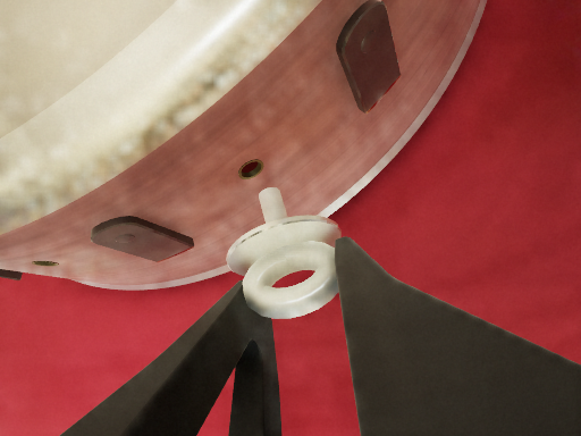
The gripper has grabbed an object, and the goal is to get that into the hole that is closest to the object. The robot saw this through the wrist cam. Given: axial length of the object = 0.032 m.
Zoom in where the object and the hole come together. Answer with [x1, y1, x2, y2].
[210, 50, 440, 280]
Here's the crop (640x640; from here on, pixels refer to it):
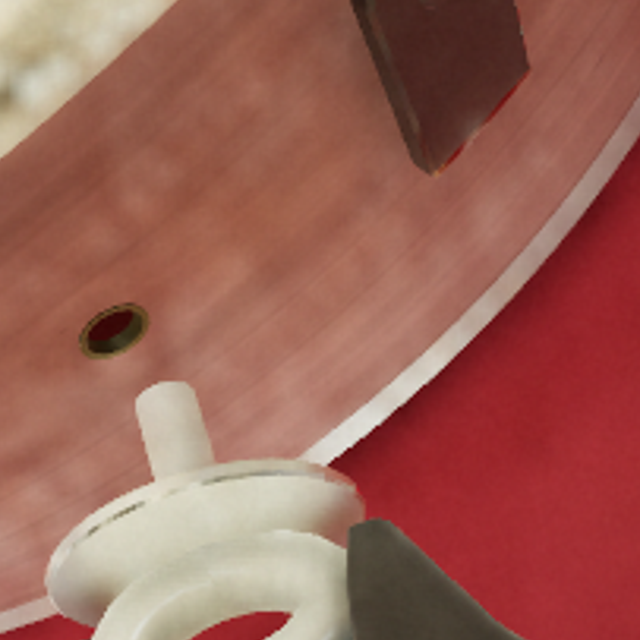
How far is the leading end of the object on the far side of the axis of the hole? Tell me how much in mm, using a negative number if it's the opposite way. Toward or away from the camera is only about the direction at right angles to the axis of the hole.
-8.0
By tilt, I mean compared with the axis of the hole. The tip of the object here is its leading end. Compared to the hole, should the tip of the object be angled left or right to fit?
Left.
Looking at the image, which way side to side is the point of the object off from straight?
Right
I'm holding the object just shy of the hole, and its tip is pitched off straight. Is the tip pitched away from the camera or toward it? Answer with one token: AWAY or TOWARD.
AWAY
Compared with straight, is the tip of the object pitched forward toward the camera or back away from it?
The tip is pitched back away from the camera.
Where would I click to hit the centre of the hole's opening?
(115, 333)
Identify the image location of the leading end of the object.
(164, 399)
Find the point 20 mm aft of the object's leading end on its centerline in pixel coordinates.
(221, 597)
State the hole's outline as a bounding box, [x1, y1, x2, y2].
[87, 312, 142, 354]
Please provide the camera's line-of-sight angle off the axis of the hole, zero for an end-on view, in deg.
55°
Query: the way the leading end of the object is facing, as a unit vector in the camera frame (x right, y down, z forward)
[-0.26, -0.84, 0.48]
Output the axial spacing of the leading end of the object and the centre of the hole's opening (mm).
14.5 mm
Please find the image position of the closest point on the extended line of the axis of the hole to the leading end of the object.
(176, 440)
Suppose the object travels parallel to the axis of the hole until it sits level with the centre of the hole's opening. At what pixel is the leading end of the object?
(99, 287)
